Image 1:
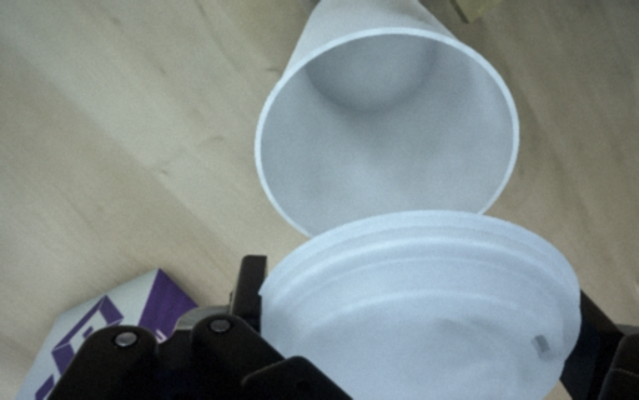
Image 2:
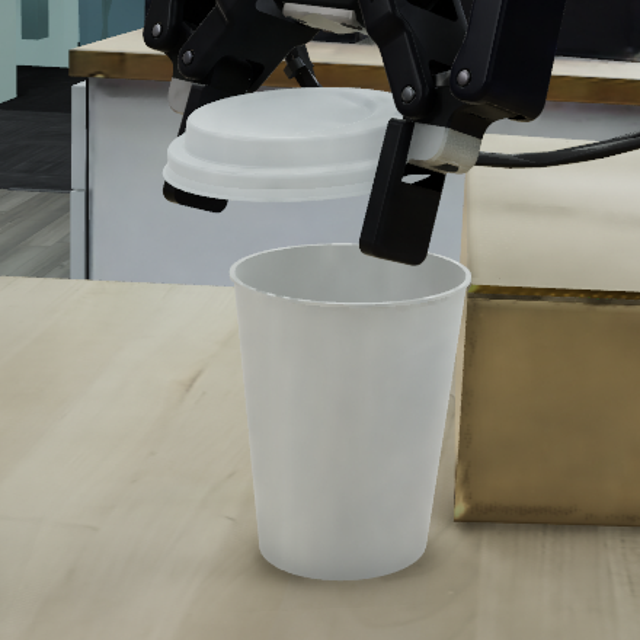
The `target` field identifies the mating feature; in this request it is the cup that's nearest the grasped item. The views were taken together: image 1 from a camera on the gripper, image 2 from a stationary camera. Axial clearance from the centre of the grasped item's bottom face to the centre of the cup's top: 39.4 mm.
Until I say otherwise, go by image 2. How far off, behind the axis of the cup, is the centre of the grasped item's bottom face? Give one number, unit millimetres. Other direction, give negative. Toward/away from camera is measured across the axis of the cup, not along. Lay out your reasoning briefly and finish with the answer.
Image 2: leading end at (307, 161), cup at (351, 271)
Image 1: leading end at (412, 325), cup at (385, 157)
Let g be the gap along the axis, d the offset away from image 2's camera, and s the offset to the right in image 2
s ≈ -14.5 mm
In image 2 it looks 32.1 mm out along the axis: 0.97 g + 0.25 d = 32.1
In image 1 it looks 44.4 mm out along the axis: 0.53 g - 0.73 d - 0.44 s = 44.4
Solving: g = 39.2 mm, d = -23.6 mm
Answer: -23.6
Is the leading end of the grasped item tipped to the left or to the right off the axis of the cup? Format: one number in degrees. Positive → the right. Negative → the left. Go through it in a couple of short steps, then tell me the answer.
Leading end at (307, 161)
10 mm back along its center line: (305, 129)
If it were straight, that would be at (307, 128)
The difference has a component of 2.7 px to the left
At about 3.44 px/mm, that's 2.7 / 3.44 = 0.8 mm
Its rear end leans asin(0.8 / 10) = 5° that way, so its leading end points to the right
Answer: 5
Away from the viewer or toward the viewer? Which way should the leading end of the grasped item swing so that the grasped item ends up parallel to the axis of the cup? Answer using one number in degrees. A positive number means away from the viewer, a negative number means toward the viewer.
-5
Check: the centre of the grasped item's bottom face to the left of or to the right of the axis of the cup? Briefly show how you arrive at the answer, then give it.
Leading end at (307, 161), cup at (351, 271)
Gap along the axis ≈ 39.4 mm
Pushed straight on, it lands at (304, 290)
Its miss has a component of 47.2 px to the left
Scale that way ≈ 3.26 px/mm
Offset = 47.2 / 3.26 = 14.5 mm
Answer: Left
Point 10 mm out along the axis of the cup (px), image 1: (388, 176)
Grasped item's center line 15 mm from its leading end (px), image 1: (419, 377)
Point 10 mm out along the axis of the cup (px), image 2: (352, 240)
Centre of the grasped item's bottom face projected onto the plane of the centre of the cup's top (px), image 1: (397, 230)
